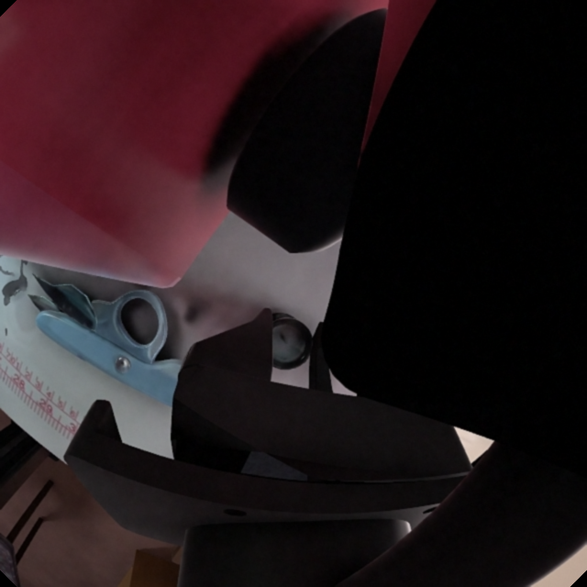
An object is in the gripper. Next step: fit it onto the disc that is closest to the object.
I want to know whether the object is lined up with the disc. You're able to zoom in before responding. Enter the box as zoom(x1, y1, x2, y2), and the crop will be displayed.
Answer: zoom(220, 300, 320, 400)
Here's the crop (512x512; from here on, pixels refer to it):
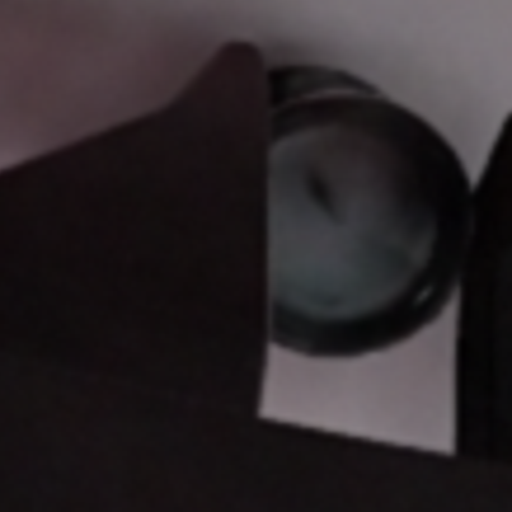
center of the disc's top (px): (306, 201)
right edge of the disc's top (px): (433, 195)
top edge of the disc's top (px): (305, 67)
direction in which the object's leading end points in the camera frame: [-0.16, -0.01, 0.99]
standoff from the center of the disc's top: 15.6 mm
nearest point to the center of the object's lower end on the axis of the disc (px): (342, 223)
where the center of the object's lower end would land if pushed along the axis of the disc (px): (303, 201)

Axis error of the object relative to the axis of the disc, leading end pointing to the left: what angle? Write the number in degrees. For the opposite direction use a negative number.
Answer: -7

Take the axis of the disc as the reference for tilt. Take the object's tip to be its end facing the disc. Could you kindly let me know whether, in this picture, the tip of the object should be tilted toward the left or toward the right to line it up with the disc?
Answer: The tip should be tilted toward the left.

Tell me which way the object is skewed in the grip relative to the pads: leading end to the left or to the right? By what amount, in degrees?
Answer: Unclear from this view: somewhere between 15° left and 22° right. A closer look or another angle would help.
